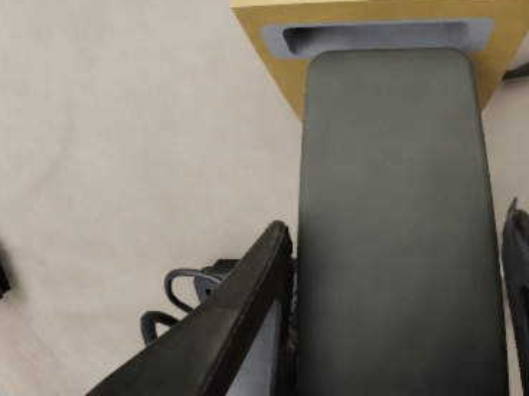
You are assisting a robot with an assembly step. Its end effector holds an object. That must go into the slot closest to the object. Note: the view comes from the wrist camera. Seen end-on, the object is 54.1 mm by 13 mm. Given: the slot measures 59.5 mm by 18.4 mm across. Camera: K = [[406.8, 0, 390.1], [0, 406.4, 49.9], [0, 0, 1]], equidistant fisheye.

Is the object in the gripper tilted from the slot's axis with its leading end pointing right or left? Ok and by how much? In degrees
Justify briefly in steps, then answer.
Leading end at (389,55)
50 mm back along its center line: (395,204)
If it were straight, that would be at (395,206)
The difference has a component of 0.4 px right
At about 3.49 px/mm, that's 0.4 / 3.49 = 0.1 mm
Its tail end leans asin(0.1 / 50) = 0° that way
Final answer: 0 degrees
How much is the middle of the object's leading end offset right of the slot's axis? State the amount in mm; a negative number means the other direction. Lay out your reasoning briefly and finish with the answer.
Leading end at (389,55), slot at (376,39)
Gap along the axis ≈ 1.9 mm
Pushed straight in, it lands at (389,50)
Its miss has a component of 12.0 px right
Scale that way ≈ 3.03 px/mm
Offset = 12.0 / 3.03 = 4.0 mm
Final answer: 4.0
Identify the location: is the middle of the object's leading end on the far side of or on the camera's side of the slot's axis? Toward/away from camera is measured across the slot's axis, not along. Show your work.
Leading end at (389,55), slot at (376,39)
Gap along the axis ≈ 1.9 mm
Pushed straight in, it lands at (389,50)
Its miss has a component of 11.3 px away from the camera
Scale that way ≈ 1.49 px/mm
Offset = 11.3 / 1.49 = 7.6 mm
Final answer: far side
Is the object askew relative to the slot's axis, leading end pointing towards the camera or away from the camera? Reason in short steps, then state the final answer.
If it were straight, the object would be seen about 62° from end-on
It's seen about 57° from end-on
Its tail end leans 62 - 57 = 5° towards the camera, so its leading end points away from the camera
Final answer: away
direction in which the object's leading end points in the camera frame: [-0.04, -0.83, 0.55]
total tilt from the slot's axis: 5 degrees
